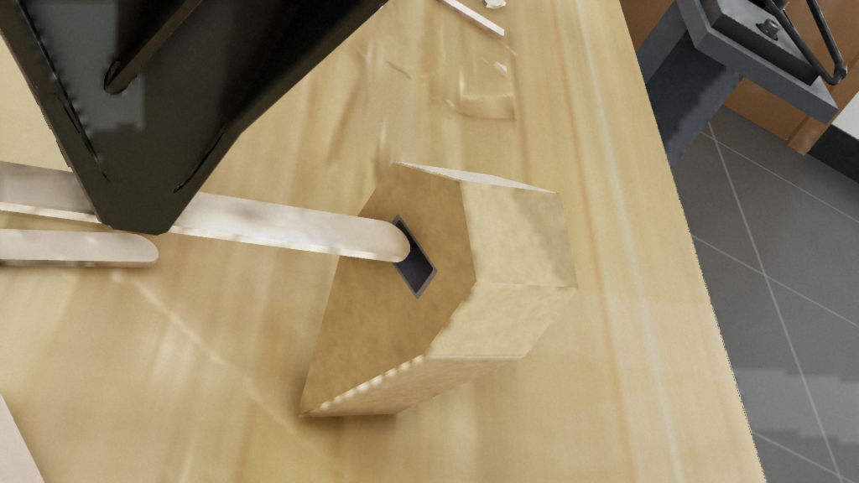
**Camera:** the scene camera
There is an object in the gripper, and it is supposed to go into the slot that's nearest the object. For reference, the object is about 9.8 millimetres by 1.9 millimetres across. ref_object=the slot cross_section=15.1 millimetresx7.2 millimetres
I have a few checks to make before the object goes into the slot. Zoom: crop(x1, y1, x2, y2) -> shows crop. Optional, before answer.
crop(240, 130, 510, 400)
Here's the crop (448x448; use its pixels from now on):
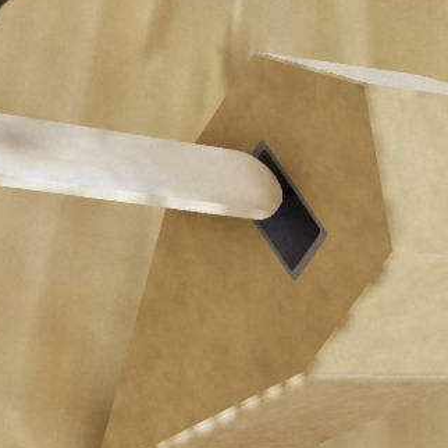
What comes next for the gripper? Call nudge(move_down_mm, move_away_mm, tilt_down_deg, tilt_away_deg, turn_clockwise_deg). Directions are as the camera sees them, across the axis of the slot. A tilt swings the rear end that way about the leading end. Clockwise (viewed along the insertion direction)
nudge(2.5, 2.7, 3, -5, -6)
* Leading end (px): [276, 189]
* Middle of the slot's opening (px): [278, 209]
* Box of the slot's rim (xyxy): [236, 147, 321, 272]
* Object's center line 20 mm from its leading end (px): [141, 169]
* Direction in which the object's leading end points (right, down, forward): [0.77, 0.12, 0.62]
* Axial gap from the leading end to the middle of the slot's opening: 3 mm
